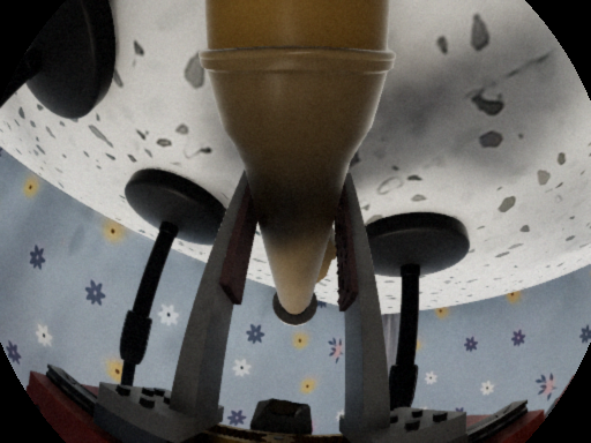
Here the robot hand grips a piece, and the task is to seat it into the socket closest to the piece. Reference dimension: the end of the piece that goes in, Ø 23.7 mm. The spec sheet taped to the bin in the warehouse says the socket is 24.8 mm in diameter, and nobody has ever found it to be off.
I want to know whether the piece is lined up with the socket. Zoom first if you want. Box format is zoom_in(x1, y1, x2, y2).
zoom_in(240, 250, 360, 370)
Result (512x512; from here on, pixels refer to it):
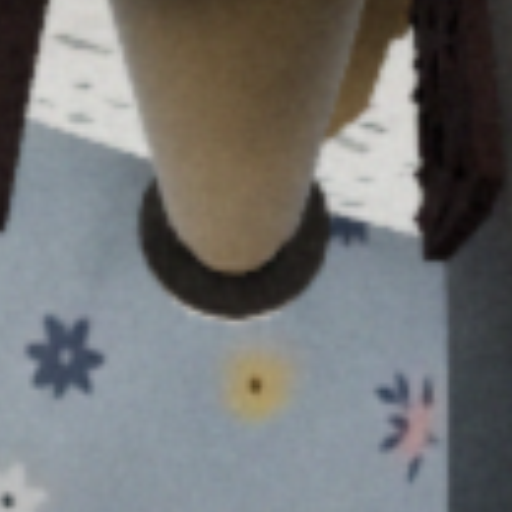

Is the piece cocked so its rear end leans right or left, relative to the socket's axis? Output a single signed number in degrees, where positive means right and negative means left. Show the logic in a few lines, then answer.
Leading end at (234, 227)
50 mm back along its center line: (236, 145)
If it were straight, that would be at (236, 186)
The difference has a component of 0.1 px left
At about 5.62 px/mm, that's 0.1 / 5.62 = 0.0 mm
Its rear end leans asin(0.0 / 50) = 0° that way
Answer: 0

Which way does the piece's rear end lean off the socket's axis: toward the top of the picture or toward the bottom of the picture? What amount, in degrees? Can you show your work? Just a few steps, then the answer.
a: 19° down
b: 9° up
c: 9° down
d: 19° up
Leading end at (234, 227)
50 mm back along its center line: (236, 145)
If it were straight, that would be at (236, 186)
The difference has a component of 42.0 px toward the top of the picture
At about 5.4 px/mm, that's 42.0 / 5.4 = 7.8 mm
Its rear end leans asin(7.8 / 50) = 9° that way, so its leading end points toward the bottom of the picture
Answer: b
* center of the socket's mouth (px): (234, 225)
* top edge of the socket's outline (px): (234, 173)
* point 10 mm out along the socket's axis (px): (235, 218)
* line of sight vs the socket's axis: 9°
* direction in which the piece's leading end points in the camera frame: [-0.01, 0.63, 0.78]
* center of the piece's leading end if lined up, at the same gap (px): (234, 224)
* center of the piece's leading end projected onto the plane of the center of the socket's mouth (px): (234, 228)
